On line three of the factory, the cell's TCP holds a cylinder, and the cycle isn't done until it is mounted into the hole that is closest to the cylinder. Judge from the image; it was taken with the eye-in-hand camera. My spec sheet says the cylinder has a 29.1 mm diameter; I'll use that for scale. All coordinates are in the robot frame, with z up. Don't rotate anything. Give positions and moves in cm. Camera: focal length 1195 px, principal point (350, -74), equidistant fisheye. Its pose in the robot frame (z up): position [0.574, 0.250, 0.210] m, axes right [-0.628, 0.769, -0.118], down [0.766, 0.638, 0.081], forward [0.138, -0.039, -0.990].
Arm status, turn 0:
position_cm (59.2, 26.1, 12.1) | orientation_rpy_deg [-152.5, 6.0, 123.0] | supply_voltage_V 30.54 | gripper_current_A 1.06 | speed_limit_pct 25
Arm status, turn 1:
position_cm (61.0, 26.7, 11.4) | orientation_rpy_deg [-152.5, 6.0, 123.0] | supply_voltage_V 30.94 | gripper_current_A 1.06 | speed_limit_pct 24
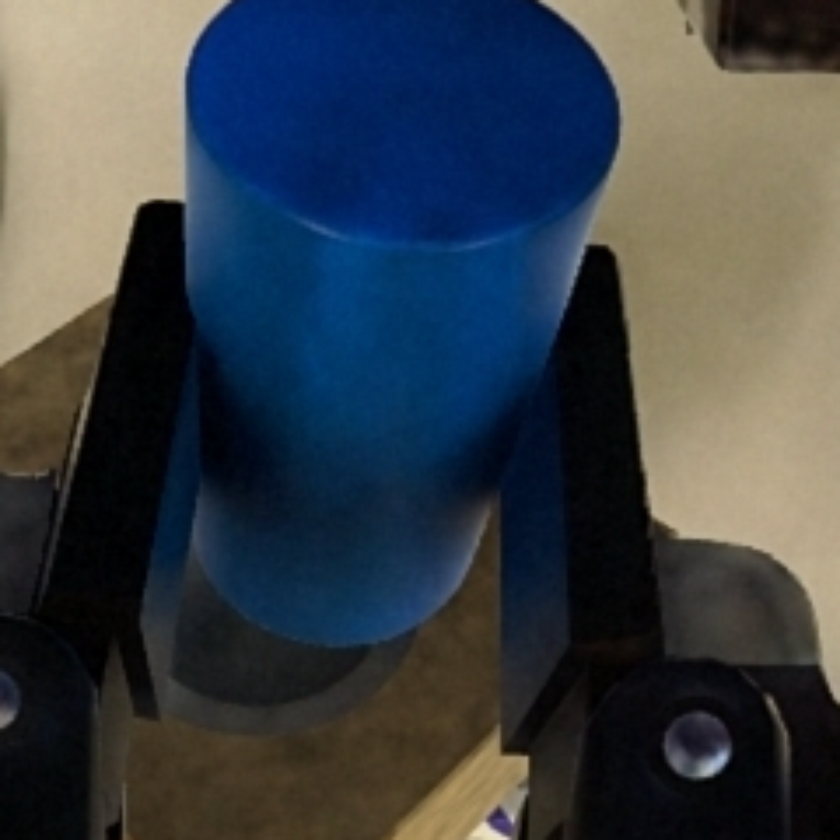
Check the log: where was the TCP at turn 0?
(59.2, 26.1, 12.1)

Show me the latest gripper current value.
1.06 A

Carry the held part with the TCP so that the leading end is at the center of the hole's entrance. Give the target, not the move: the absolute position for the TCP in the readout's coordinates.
(63.3, 27.1, 10.0)
